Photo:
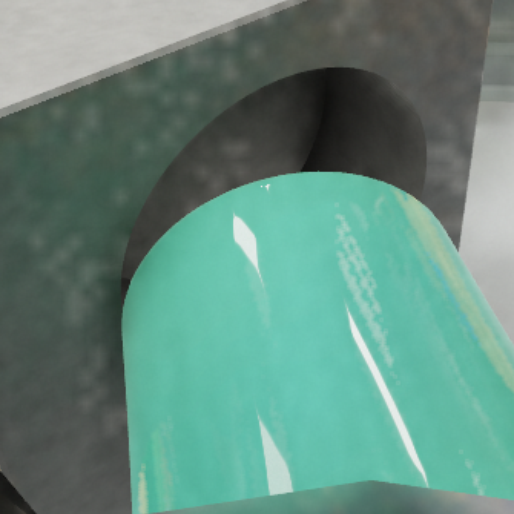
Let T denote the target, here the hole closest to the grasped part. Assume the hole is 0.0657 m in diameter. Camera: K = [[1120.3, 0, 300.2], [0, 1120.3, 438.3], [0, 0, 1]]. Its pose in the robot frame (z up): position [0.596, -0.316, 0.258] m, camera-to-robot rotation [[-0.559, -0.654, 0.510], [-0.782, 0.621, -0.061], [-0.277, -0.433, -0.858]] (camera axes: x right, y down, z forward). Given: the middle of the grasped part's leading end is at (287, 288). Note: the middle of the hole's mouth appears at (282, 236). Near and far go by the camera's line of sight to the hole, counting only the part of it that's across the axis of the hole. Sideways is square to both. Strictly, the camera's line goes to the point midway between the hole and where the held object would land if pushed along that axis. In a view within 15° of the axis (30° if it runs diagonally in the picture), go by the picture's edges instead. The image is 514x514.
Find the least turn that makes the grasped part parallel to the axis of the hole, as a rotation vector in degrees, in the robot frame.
[0, -4, 21]

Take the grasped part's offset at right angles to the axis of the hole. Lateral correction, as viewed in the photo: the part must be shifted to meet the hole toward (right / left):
Right

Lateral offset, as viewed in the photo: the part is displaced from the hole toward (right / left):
Left

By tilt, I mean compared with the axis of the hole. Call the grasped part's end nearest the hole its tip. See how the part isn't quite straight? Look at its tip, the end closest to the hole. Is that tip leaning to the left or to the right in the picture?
Right

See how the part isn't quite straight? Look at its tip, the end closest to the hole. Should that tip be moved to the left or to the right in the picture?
Left

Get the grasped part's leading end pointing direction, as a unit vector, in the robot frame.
[0.93, -0.36, -0.07]

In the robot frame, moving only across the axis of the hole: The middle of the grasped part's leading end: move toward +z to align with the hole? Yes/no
no

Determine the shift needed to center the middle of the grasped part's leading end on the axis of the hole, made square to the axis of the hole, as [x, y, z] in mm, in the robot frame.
[0.0, -6.1, -1.2]
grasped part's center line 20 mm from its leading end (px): (313, 376)
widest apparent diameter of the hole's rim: 368 px
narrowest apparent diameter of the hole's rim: 233 px
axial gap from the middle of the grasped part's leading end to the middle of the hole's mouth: 11 mm
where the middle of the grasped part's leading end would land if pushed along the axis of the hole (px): (254, 253)
